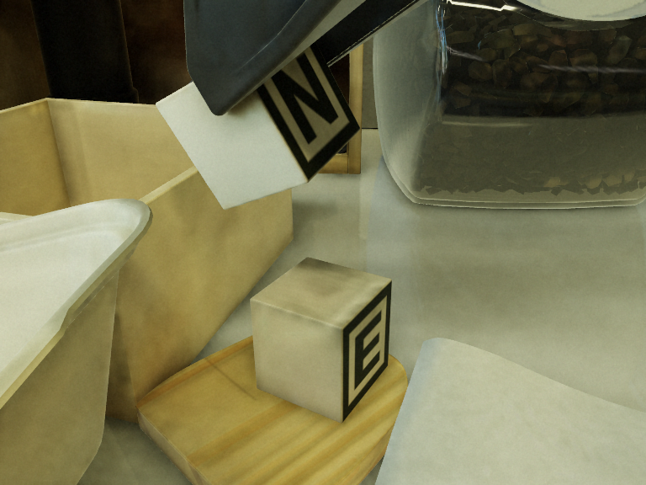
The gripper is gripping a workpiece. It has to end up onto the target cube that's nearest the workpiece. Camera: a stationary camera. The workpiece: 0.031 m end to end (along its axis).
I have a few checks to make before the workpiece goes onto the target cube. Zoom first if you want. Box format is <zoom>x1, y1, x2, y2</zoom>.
<zoom>60, 50, 420, 410</zoom>
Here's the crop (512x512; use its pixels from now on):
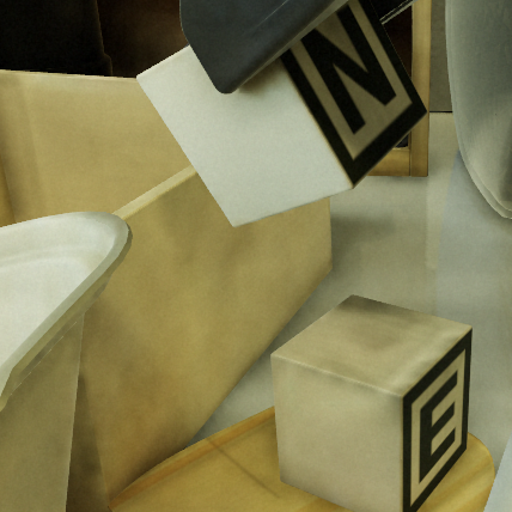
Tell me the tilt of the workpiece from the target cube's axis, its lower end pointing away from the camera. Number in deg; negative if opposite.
-4
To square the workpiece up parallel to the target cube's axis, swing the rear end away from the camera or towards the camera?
Towards
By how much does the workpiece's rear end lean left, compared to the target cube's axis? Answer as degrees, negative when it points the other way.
+28
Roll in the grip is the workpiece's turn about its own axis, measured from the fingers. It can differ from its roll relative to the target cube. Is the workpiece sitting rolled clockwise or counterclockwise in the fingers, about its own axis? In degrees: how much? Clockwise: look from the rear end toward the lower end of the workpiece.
Clockwise, 1 degree
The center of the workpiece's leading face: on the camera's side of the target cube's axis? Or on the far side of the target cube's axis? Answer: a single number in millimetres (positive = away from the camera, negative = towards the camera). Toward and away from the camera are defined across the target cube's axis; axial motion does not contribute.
+3
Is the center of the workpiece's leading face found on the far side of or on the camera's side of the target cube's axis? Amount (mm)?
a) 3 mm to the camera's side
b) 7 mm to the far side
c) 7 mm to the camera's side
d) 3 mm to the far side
d
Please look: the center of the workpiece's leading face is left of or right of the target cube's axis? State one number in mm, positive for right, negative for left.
-7
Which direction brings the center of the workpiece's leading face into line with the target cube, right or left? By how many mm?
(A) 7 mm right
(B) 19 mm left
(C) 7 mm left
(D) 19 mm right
A
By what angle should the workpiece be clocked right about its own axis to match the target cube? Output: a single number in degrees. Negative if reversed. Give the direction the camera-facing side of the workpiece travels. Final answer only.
-1
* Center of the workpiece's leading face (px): (332, 171)
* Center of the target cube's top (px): (374, 338)
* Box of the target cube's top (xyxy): [268, 291, 473, 397]
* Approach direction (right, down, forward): [0.01, 0.90, 0.44]
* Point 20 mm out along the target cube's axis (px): (373, 244)
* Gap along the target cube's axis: 33 mm
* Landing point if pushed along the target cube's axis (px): (336, 330)
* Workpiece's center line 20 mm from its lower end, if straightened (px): (328, 58)
